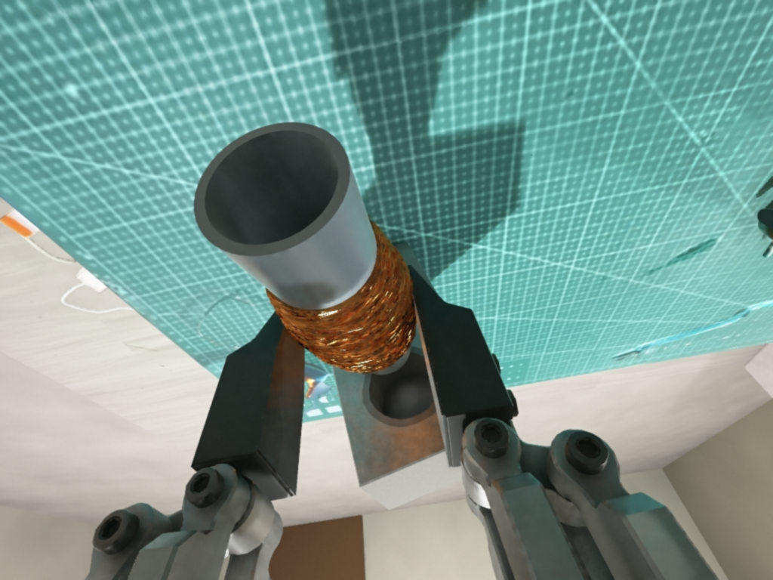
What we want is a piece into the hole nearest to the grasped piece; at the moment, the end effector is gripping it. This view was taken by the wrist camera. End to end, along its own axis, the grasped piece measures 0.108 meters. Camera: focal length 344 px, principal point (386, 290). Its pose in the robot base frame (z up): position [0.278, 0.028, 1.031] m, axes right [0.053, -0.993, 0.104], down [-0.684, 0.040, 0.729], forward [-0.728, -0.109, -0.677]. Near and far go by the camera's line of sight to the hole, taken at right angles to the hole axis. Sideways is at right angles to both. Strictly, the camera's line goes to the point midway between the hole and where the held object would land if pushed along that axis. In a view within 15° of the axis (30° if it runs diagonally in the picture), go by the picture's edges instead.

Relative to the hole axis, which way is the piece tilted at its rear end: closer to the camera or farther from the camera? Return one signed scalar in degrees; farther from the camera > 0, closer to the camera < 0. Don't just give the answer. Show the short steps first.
If it were straight, the piece would be seen about 35° from end-on
It's seen about 16° from end-on
Its rear end leans 35 - 16 = 19° closer to the camera, so its leading end points farther from the camera
Answer: -19
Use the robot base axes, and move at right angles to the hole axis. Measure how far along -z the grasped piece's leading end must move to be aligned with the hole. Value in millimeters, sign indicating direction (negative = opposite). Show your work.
Move right ≈ 1.2 mm, along [0.28, -0.93, -0.26]
Move farther from the camera ≈ -17.4 mm, along [-0.07, 0.25, -0.97]
z: 1.2 × -0.26 + -17.4 × -0.97 = 16.6 mm
Answer: -16.6
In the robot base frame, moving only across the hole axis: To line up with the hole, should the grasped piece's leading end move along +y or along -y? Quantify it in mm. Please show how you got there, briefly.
Move right ≈ 1.2 mm, along [0.28, -0.93, -0.26]
Move farther from the camera ≈ -17.4 mm, along [-0.07, 0.25, -0.97]
y: 1.2 × -0.93 + -17.4 × 0.25 = -5.5 mm
Answer: 5.5 mm -y
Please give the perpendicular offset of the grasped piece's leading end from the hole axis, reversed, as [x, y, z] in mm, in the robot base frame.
[1.6, -5.4, 16.5]
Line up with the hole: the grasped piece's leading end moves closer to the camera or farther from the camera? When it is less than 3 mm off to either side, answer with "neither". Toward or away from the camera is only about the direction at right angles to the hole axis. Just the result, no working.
Closer
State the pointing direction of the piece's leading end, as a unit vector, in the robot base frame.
[-0.92, -0.23, -0.33]
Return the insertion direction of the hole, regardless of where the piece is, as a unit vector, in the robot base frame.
[-0.96, -0.29, 0.00]
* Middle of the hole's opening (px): (402, 383)
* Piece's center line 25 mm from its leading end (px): (372, 330)
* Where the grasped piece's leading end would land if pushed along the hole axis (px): (385, 352)
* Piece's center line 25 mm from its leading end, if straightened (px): (366, 311)
